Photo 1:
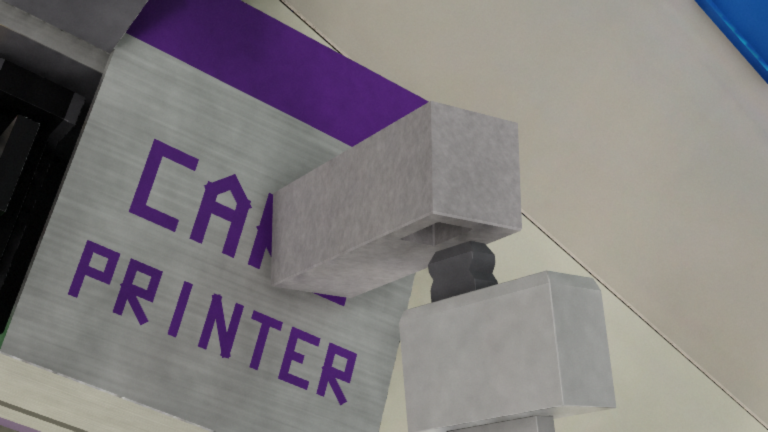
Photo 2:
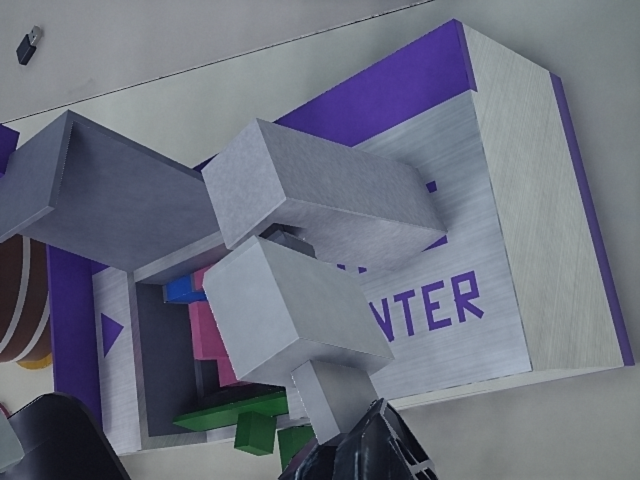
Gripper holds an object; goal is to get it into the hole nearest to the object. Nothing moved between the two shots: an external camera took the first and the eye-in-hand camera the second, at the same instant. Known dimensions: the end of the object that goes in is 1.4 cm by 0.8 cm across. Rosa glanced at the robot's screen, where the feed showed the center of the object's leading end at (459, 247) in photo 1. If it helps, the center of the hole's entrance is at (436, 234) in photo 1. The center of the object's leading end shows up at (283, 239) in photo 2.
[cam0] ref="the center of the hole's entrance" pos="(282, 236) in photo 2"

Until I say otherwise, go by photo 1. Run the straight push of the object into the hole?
No. Tilt the object's back end 4 deg left and 2 deg towards the camera, pivoting on its leading end. Turn it 11 deg counterclockwise, as seen from its back end. Shift the object 5 mm left and 2 mm away from the camera. Then push it straight in.
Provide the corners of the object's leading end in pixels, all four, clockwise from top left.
(430, 251), (470, 238), (489, 242), (449, 254)
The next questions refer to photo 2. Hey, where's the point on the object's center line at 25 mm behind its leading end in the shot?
(318, 317)
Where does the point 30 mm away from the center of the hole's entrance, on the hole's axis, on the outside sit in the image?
(318, 332)
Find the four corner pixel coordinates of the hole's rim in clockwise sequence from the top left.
(250, 242), (273, 222), (314, 229), (291, 248)
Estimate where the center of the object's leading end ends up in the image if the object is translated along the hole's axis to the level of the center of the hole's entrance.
(279, 227)
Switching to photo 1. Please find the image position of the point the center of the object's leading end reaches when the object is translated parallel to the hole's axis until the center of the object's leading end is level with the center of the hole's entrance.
(459, 231)
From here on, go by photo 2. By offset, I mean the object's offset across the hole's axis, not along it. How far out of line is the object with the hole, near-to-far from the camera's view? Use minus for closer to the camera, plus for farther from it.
-6 mm
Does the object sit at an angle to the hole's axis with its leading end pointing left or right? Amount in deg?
3 deg left
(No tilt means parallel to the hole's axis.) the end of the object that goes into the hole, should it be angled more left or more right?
right
